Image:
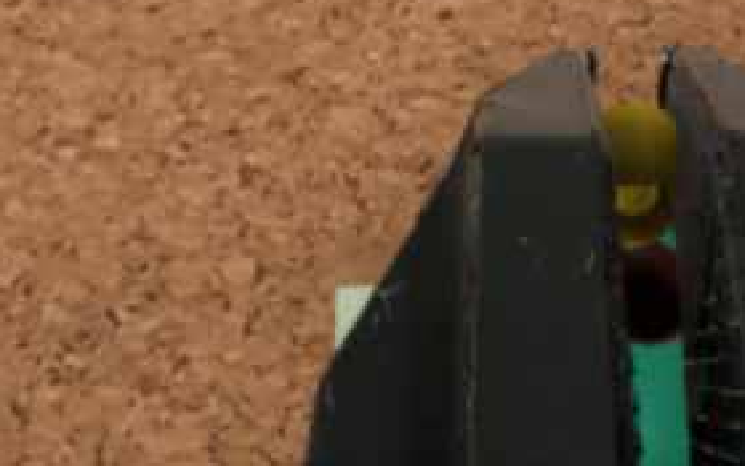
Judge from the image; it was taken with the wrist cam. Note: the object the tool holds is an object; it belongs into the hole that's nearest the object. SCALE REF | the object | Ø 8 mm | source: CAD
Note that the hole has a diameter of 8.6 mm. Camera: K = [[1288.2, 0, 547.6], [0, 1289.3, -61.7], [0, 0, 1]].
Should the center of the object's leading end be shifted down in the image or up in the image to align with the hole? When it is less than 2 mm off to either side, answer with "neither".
down

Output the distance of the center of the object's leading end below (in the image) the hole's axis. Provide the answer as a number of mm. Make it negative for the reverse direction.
-2.9

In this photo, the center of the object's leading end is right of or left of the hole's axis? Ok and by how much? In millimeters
left, 1.5 mm

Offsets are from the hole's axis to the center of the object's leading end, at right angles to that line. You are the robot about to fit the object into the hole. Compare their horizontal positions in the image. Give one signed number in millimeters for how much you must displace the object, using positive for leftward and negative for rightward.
-1.5 mm

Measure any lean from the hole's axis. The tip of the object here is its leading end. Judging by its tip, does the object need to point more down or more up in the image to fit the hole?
up

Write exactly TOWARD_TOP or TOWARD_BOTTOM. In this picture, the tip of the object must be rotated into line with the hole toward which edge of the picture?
TOWARD_TOP

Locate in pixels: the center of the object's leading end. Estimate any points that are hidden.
(630, 251)

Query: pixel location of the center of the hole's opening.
(646, 292)

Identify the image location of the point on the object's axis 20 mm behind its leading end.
(634, 159)

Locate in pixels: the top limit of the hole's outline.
(645, 245)

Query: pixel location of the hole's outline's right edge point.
(693, 291)

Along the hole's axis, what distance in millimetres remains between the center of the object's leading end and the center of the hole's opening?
Can't tell exactly from nearly end-on: about 0 to 7 mm. A side view would settle it.

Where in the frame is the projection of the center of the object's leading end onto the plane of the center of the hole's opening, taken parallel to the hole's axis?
(630, 261)
